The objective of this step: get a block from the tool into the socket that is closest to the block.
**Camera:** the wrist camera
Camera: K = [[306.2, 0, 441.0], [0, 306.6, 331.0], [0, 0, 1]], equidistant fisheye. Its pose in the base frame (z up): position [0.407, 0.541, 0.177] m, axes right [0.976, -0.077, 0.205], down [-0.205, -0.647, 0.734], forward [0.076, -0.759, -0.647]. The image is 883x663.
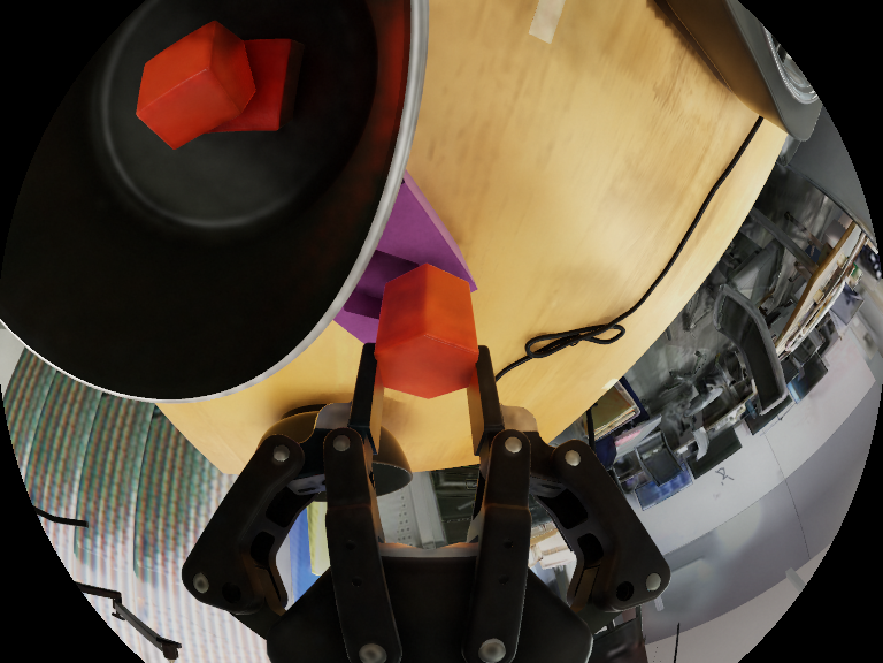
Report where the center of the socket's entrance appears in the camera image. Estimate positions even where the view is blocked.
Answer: [379, 288]

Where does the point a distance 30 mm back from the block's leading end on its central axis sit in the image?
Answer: [427, 351]

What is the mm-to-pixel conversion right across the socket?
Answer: 2.2

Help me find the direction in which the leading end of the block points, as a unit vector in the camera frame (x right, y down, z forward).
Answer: [-0.03, -0.74, 0.67]

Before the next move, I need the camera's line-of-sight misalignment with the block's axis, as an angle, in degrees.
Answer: 42°

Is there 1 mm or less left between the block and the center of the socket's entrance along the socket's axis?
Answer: No

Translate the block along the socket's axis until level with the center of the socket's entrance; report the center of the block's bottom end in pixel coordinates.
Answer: [424, 289]

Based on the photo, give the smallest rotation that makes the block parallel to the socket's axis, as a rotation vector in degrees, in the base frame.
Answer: [2, 10, 0]

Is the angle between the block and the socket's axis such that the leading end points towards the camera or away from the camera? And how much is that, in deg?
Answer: Away, 1°

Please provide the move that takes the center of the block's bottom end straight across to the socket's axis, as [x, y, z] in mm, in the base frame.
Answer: [-20.6, 6.2, 0.0]

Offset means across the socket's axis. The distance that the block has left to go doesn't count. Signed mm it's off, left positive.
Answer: -20.8 mm

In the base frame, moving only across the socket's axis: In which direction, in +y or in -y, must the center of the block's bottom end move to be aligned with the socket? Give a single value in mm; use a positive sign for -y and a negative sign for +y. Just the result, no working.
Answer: -6.2

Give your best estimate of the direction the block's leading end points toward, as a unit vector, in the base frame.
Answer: [0.18, -0.03, -0.98]

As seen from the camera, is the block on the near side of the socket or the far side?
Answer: far

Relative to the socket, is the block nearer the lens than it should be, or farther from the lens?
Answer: Farther

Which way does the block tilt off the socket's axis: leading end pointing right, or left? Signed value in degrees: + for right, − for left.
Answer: 10

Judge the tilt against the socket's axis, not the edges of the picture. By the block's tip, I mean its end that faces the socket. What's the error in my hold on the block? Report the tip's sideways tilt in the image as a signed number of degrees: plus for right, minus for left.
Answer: 10°
